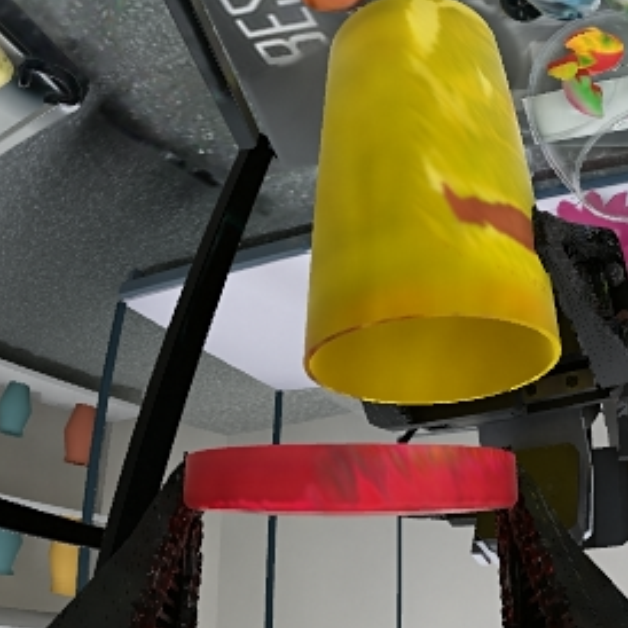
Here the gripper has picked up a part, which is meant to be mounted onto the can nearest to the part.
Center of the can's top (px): (432, 368)
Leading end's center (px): (350, 467)
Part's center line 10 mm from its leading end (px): (350, 504)
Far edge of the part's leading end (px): (361, 480)
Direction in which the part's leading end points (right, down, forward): [0.00, -0.91, 0.41]
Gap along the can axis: 34 mm
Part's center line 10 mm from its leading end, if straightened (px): (350, 503)
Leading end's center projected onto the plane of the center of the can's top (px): (352, 351)
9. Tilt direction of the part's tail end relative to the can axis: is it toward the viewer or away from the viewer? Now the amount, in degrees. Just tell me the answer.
Away, 3 degrees
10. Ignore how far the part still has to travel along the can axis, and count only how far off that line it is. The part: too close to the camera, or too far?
Too close
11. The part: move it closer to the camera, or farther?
Farther
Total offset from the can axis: 30 mm
